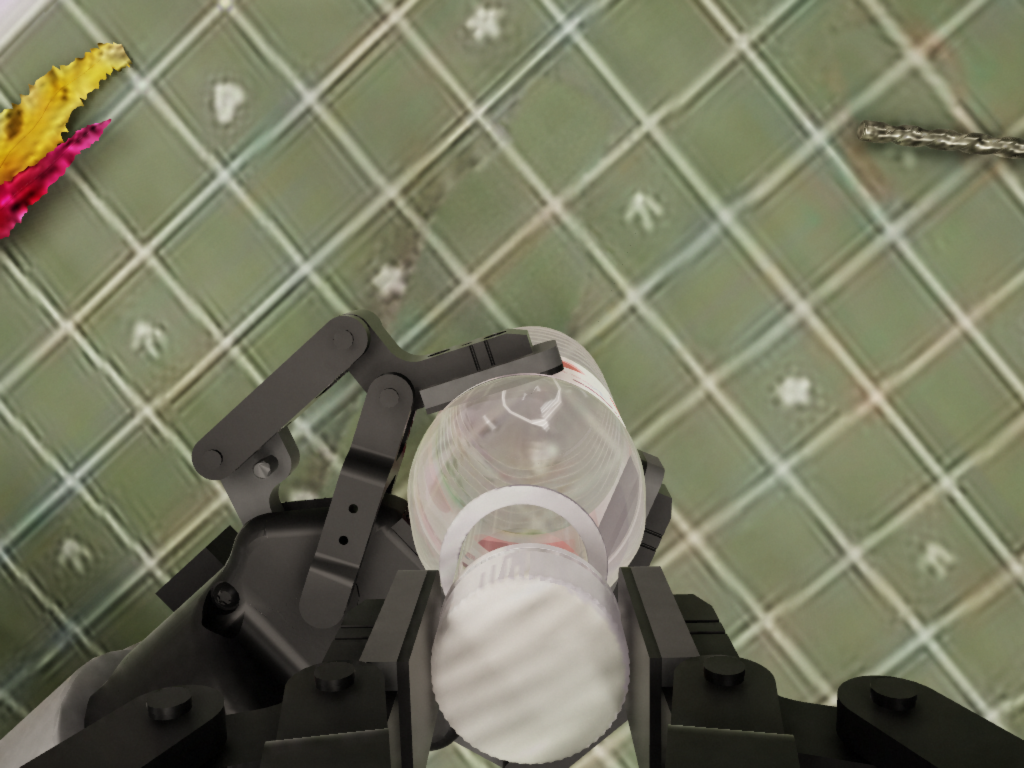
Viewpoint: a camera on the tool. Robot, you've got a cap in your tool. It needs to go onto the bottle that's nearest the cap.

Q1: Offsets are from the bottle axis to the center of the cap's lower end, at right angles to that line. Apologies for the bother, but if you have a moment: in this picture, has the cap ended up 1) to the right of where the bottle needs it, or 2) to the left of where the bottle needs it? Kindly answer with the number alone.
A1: 1
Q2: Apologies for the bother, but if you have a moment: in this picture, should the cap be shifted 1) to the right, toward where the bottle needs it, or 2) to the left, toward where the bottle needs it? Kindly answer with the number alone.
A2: 2
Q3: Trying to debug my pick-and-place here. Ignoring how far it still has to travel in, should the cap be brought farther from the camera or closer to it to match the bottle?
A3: Closer
